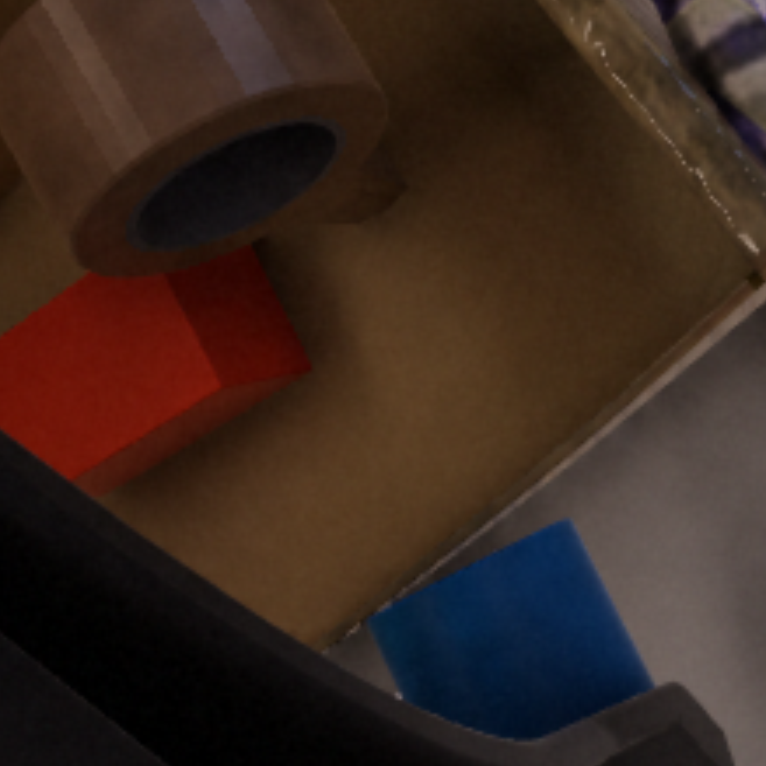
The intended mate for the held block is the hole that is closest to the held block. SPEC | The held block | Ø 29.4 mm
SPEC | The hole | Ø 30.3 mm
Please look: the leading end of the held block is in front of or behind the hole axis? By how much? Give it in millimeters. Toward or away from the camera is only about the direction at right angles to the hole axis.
In front, 8.6 mm

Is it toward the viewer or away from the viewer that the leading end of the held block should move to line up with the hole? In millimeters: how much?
Away, 8.6 mm

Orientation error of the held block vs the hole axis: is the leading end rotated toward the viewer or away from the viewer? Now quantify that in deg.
Away, 3°

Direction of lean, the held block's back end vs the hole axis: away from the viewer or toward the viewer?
Toward

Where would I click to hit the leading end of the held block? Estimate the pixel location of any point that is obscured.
[468, 567]

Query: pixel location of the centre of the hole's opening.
[239, 187]

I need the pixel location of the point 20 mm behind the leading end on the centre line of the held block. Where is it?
[538, 708]

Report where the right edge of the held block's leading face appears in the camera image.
[569, 516]

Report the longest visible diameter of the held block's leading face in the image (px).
230 px

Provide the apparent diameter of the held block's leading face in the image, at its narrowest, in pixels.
4 px

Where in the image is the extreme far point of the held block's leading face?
[468, 568]

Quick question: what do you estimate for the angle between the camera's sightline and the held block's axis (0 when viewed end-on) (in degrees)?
89°

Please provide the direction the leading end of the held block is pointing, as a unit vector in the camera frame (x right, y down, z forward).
[-0.45, -0.89, 0.10]

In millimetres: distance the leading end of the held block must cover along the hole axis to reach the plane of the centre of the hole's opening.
61.5 mm

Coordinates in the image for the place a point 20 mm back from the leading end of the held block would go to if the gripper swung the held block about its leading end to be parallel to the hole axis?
[547, 701]

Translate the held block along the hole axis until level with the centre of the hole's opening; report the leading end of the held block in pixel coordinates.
[233, 164]
